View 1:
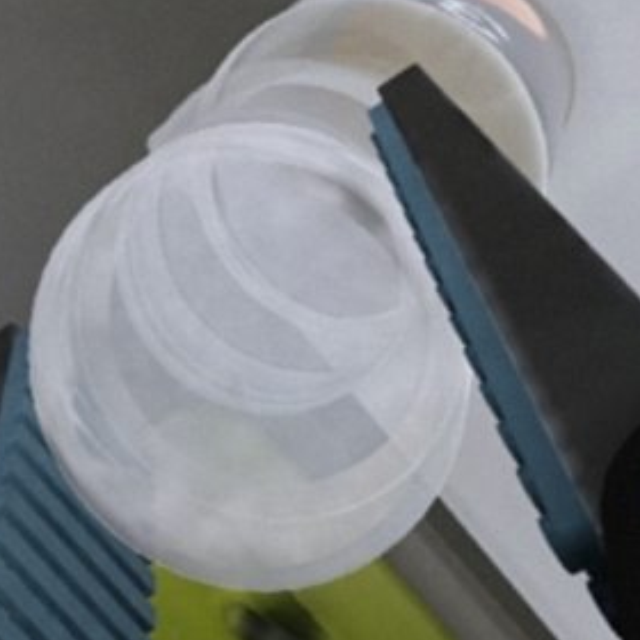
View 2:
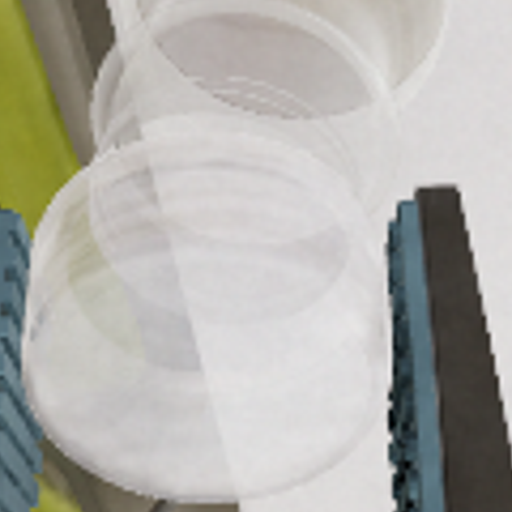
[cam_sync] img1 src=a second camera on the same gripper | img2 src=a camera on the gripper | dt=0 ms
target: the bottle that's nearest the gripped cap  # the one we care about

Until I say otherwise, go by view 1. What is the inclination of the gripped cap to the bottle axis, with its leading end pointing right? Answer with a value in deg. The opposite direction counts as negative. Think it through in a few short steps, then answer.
Leading end at [263, 321]
20 mm back along its center line: [233, 369]
If it were straight, that would be at [201, 391]
The difference has a component of 31.2 px right
At about 10.79 px/mm, that's 31.2 / 10.79 = 2.9 mm
Its rear end leans asin(2.9 / 20) = 8° that way, so its leading end points left
Answer: -8
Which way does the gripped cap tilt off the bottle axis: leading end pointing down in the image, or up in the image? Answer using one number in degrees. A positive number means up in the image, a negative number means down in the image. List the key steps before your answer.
Leading end at [263, 321]
20 mm back along its center line: [233, 369]
If it were straight, that would be at [201, 391]
The difference has a component of 25.7 px up in the image
At about 10.77 px/mm, that's 25.7 / 10.77 = 2.4 mm
Its rear end leans asin(2.4 / 20) = 7° that way, so its leading end points down in the image
Answer: -7
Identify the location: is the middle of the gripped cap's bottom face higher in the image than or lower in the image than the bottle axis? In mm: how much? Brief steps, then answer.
Leading end at [263, 321], bottle at [258, 262]
Gap along the axis ≈ 5.8 mm
Pushed straight on, it lands at [277, 305]
Its miss has a component of 39.5 px down in the image
Scale that way ≈ 8.8 px/mm
Offset = 39.5 / 8.8 = 4.5 mm
Answer: 4.5 mm lower
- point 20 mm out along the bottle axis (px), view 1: [199, 318]
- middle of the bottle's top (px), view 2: [222, 210]
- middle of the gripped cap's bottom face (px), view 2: [208, 272]
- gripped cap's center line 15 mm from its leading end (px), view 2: [207, 360]
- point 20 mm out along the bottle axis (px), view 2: [187, 322]
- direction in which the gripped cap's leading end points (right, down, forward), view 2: [0.02, -0.52, 0.85]
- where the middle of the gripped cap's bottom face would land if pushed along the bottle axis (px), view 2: [217, 242]
